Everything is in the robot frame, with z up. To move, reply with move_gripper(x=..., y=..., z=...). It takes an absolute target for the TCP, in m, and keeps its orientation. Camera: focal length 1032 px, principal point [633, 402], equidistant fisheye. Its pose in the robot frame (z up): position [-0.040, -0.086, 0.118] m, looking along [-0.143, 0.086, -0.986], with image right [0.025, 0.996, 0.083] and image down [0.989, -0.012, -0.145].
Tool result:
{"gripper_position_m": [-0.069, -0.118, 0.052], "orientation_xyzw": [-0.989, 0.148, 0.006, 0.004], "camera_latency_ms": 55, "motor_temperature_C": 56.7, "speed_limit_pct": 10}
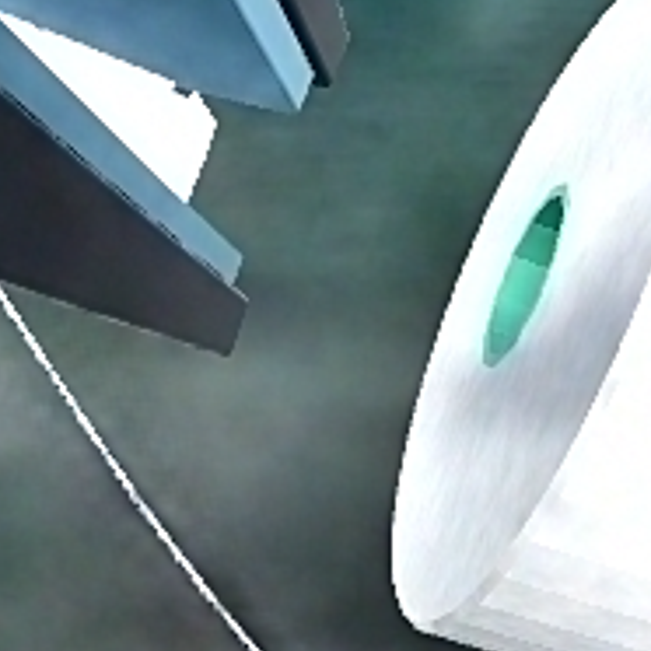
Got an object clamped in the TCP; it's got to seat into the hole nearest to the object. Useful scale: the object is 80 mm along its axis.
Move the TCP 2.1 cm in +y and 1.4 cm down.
move_gripper(x=-0.069, y=-0.097, z=0.038)
